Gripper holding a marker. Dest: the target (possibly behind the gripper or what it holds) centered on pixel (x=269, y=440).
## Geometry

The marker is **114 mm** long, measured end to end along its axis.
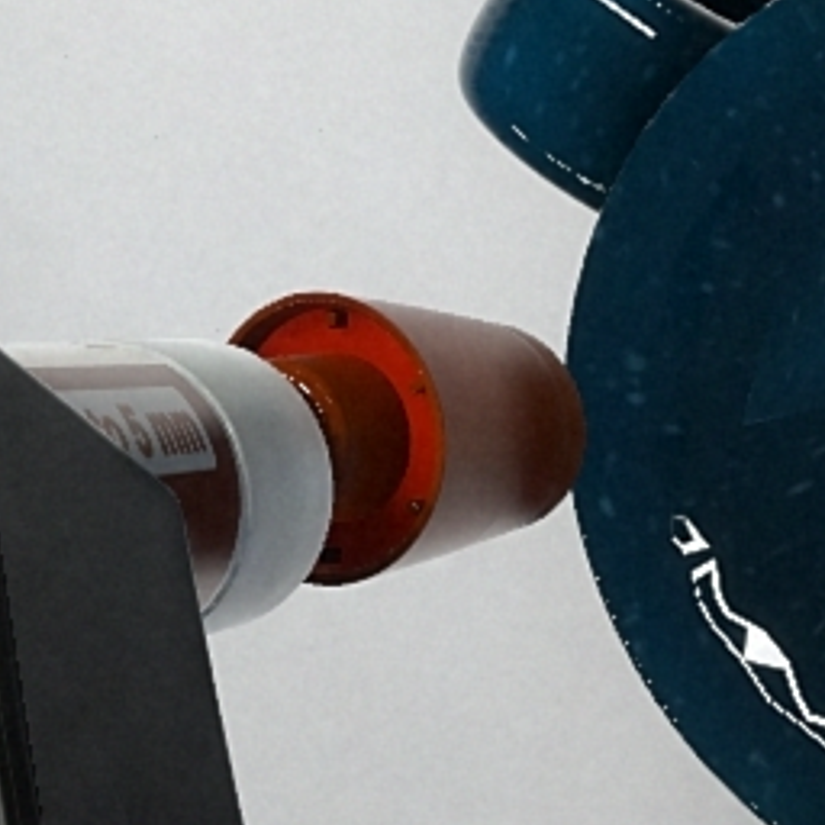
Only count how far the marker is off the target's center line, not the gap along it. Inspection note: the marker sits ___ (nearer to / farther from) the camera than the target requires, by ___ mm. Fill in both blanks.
Farther from, 3.1 mm

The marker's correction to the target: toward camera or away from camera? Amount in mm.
Toward camera, 3.1 mm.

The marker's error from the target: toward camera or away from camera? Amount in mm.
Away from camera, 3.1 mm.

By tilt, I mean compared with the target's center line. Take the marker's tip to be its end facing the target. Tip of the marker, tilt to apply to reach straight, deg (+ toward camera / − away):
17°

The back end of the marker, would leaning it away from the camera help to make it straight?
Yes

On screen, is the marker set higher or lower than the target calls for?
lower

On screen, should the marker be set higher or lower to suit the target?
higher

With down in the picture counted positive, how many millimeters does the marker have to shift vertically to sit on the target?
-2.4 mm
